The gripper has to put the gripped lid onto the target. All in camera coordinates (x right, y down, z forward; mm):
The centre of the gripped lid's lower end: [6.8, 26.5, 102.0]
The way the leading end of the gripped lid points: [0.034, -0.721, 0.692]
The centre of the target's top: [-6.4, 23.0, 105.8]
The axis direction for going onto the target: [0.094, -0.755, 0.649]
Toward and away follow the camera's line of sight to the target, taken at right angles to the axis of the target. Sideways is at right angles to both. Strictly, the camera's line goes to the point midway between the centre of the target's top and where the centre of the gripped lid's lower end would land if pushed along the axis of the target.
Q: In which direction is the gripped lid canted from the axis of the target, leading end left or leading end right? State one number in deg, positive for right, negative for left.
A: -3.2

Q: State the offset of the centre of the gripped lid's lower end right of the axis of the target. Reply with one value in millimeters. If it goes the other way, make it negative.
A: 13.6

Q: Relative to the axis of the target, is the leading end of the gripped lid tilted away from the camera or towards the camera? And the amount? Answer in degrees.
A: Away, 3.3°

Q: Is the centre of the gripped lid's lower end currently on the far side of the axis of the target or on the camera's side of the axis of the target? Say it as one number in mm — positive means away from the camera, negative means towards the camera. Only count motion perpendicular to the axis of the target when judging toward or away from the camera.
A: -1.2
